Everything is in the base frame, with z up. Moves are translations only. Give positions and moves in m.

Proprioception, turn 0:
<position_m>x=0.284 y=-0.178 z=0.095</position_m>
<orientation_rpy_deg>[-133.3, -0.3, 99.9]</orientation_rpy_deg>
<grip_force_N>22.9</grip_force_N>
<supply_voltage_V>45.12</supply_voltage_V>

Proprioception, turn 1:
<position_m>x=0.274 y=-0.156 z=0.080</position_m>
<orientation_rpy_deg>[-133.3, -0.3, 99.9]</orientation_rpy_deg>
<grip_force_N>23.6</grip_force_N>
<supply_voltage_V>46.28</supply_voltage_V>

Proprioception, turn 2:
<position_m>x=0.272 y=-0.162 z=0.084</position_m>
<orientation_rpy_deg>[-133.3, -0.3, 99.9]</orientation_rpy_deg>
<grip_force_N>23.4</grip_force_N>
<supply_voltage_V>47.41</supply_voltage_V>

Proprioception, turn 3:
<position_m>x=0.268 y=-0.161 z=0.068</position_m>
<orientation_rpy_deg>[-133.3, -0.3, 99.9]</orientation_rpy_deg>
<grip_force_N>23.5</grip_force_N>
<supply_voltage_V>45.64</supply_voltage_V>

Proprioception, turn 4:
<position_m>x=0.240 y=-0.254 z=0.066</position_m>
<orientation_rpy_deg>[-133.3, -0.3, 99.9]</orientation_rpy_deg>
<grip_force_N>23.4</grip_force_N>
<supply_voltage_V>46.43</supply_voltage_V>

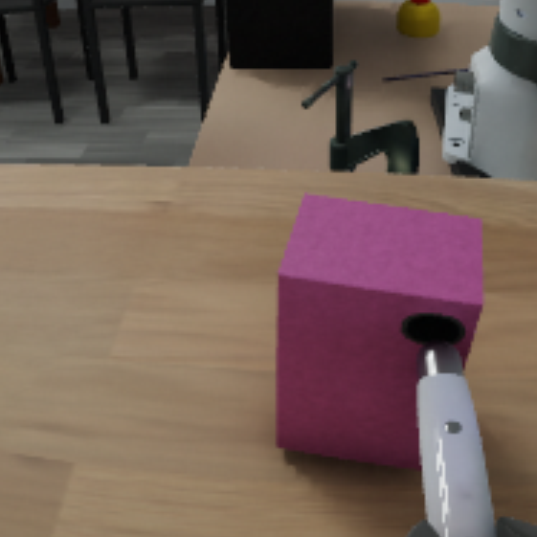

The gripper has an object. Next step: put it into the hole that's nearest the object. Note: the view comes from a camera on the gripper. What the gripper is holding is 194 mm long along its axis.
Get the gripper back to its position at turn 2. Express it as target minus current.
x=0.032 y=0.092 z=0.018
